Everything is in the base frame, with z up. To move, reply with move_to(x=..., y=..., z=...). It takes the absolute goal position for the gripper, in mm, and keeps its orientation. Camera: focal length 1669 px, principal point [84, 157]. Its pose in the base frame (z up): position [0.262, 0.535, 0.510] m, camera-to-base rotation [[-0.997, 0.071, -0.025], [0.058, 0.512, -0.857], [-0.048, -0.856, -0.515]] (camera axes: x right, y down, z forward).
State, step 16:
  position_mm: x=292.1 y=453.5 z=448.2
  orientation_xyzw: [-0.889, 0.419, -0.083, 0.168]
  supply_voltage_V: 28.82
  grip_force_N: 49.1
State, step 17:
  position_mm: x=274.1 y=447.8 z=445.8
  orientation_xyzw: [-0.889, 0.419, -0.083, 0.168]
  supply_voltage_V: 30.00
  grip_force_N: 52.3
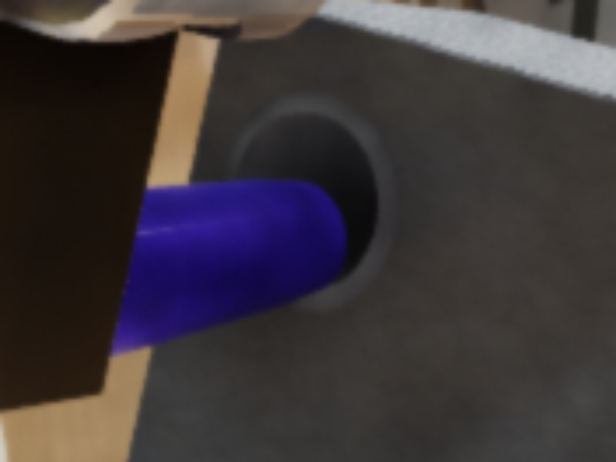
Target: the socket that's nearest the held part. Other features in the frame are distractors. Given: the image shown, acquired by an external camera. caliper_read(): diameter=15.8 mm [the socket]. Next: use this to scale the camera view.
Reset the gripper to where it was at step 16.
move_to(x=292.1, y=453.5, z=448.2)
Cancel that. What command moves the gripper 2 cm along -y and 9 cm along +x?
move_to(x=364.1, y=427.8, z=445.8)
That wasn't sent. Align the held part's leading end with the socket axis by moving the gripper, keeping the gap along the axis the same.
move_to(x=277.5, y=443.1, z=446.4)
